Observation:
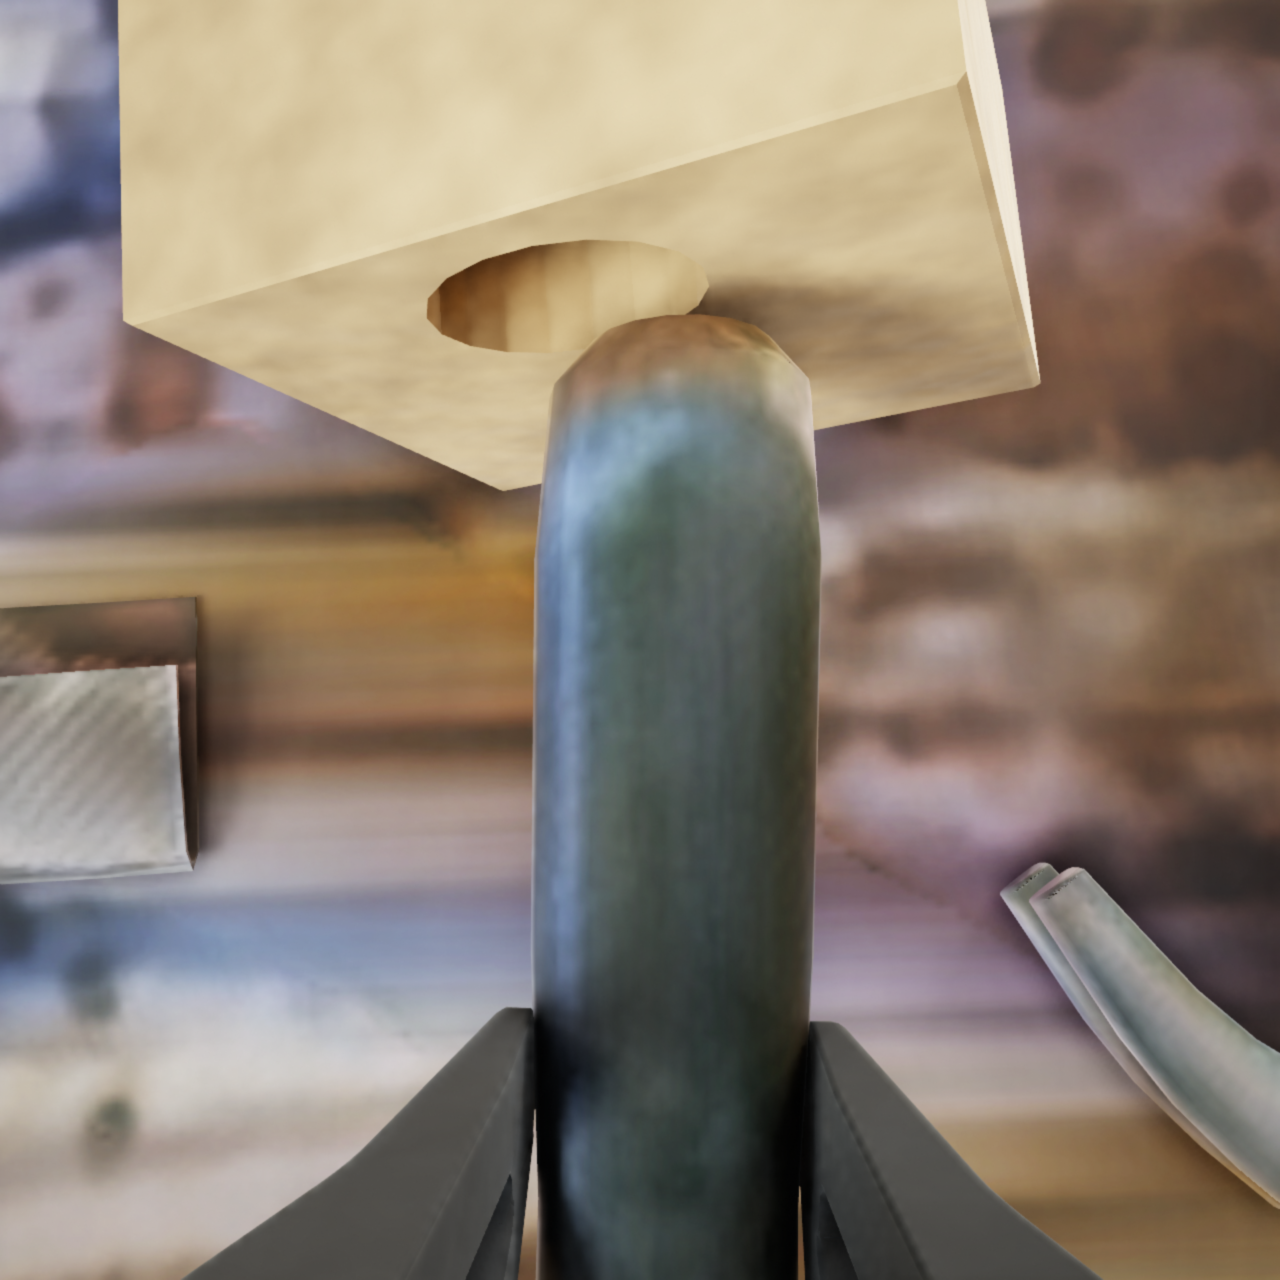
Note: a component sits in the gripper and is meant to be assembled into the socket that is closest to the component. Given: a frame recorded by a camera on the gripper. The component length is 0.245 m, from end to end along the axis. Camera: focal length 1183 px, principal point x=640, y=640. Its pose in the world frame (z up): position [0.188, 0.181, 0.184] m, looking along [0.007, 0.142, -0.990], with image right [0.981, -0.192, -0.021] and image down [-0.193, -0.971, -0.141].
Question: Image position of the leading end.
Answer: x=679, y=349
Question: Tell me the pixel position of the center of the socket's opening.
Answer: x=566, y=302
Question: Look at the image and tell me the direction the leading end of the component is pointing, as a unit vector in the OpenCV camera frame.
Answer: [0.02, -0.99, 0.17]
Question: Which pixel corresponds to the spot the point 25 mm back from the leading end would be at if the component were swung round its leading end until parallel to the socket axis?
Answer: x=700, y=589
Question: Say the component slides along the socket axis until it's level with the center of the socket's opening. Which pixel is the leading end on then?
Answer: x=674, y=294
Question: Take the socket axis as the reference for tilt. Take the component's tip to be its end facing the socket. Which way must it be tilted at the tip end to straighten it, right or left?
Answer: left
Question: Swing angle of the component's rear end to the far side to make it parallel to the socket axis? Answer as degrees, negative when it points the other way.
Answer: 1
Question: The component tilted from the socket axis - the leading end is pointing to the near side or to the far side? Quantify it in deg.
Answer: 1° to the far side
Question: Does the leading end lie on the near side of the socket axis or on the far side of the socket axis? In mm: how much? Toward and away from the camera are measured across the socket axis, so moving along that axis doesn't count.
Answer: 0.3 mm to the far side
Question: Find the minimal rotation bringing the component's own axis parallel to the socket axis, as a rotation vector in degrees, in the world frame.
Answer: [1, 0, 6]
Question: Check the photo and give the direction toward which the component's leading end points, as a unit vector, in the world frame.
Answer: [0.21, 0.98, -0.03]
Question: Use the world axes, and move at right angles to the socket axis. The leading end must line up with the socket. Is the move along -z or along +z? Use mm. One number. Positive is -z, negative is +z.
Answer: -0.3
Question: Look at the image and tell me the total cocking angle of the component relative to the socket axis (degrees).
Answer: 6
